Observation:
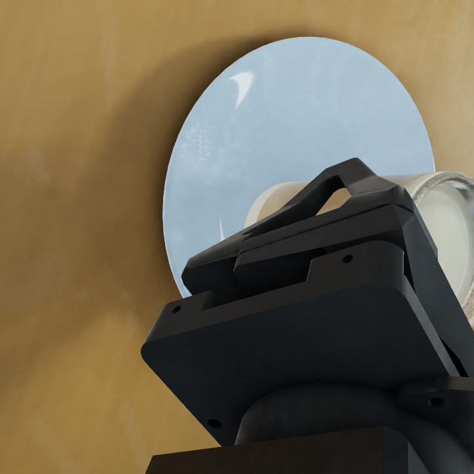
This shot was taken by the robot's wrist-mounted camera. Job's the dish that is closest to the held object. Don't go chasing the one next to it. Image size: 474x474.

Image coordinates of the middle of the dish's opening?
(321, 206)
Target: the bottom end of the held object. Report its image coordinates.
(284, 234)
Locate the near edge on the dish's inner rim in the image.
(174, 174)
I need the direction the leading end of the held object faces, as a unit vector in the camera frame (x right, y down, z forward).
[-0.59, -0.05, 0.81]
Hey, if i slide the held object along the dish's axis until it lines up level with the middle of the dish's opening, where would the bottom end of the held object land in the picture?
(281, 234)
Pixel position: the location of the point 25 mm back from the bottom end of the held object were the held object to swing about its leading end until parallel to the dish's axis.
(317, 243)
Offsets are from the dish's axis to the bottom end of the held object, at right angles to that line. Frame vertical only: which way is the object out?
Toward the bottom
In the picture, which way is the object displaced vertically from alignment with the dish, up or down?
Down
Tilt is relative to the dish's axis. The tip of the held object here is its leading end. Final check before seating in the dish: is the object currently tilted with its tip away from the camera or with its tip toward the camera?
It is tilted with its tip 5° toward the camera.
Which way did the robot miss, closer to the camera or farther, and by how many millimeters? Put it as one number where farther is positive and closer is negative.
-19.8 mm
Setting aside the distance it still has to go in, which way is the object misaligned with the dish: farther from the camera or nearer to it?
Nearer
